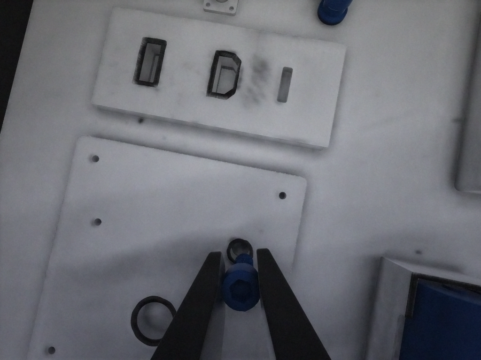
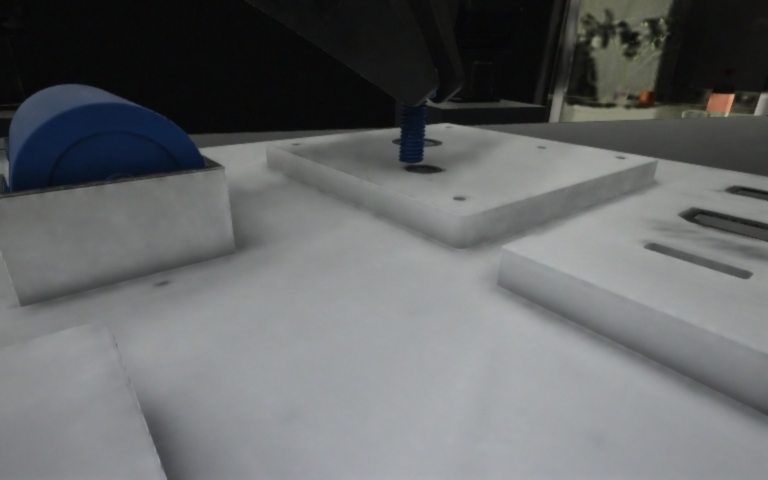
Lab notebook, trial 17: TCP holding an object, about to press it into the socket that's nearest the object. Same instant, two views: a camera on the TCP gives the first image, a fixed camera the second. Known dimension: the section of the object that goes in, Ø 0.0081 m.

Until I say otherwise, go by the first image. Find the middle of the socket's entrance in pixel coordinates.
(239, 252)
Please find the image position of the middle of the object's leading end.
(244, 262)
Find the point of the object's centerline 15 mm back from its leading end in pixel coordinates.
(242, 275)
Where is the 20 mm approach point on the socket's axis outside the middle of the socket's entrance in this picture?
(237, 267)
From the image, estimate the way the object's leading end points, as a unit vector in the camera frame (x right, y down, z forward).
[0.05, 0.06, 1.00]
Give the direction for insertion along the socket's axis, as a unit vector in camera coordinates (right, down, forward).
[0.03, 0.05, 1.00]
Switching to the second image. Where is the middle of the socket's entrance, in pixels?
(423, 169)
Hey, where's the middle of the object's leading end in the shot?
(410, 160)
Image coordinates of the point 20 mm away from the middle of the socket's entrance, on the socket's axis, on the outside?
(426, 105)
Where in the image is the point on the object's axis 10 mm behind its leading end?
(412, 129)
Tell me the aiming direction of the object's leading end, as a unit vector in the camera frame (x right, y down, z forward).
[-0.04, 0.92, 0.38]
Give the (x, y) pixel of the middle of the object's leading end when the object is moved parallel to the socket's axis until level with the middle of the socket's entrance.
(410, 168)
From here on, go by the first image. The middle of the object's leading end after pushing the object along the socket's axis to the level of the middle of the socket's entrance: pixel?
(244, 260)
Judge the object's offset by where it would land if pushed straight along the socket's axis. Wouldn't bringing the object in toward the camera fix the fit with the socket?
Yes
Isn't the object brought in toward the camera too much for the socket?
No
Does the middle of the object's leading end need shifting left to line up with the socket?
yes
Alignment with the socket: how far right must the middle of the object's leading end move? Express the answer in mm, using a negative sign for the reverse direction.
-2
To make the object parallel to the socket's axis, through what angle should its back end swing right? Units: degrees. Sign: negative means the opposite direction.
+1
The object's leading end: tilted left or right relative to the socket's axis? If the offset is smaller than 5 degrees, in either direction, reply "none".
none
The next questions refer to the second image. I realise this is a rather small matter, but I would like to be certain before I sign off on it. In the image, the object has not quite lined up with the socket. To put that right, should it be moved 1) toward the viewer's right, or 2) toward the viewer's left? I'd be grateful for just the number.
1
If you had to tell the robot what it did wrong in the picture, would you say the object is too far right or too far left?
I'd say it's too far left.
